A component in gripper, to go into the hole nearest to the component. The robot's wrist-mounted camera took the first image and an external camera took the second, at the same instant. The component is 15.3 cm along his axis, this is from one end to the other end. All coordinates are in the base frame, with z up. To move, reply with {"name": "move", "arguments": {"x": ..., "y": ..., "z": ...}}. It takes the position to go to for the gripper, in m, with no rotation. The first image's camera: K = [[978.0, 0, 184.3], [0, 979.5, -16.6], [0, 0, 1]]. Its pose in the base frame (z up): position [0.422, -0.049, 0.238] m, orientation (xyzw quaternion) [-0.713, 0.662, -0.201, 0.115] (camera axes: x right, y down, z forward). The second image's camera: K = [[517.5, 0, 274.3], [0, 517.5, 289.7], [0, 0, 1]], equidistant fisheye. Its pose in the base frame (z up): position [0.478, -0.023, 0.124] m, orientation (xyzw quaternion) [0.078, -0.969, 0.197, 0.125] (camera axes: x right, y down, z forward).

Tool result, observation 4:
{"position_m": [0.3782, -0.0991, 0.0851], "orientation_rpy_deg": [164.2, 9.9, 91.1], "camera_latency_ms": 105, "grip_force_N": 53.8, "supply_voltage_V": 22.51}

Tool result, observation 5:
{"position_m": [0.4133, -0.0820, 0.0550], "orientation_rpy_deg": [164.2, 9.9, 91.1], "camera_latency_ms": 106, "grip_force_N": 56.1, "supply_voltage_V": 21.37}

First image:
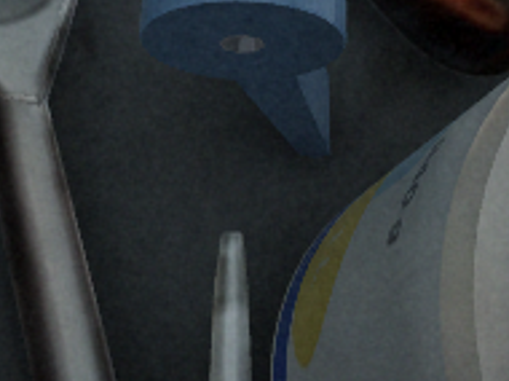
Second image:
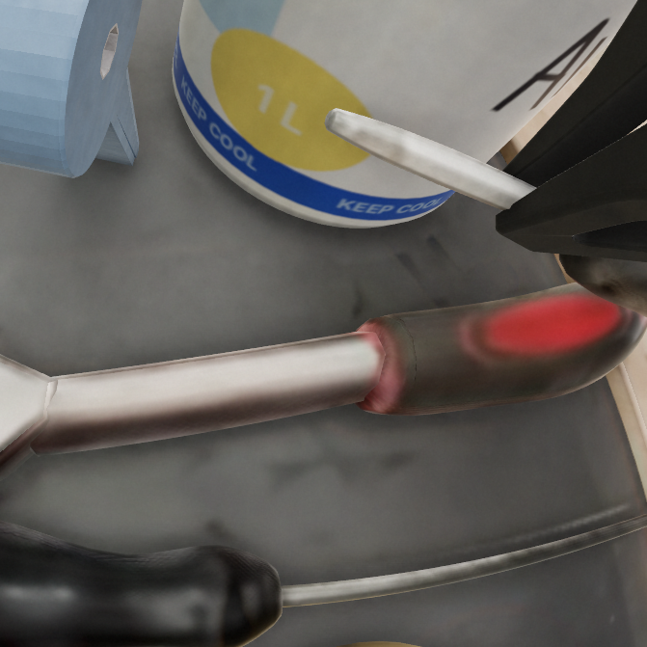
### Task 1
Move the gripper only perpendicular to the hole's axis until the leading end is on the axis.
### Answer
{"name": "move", "arguments": {"x": 0.4133, "y": -0.0824, "z": 0.0571}}
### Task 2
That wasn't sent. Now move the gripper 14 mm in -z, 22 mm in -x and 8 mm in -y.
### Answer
{"name": "move", "arguments": {"x": 0.3913, "y": -0.0900, "z": 0.0410}}
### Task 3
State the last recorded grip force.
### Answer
56.1 N
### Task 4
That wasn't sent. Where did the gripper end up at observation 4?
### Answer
[0.3782, -0.0991, 0.0851]
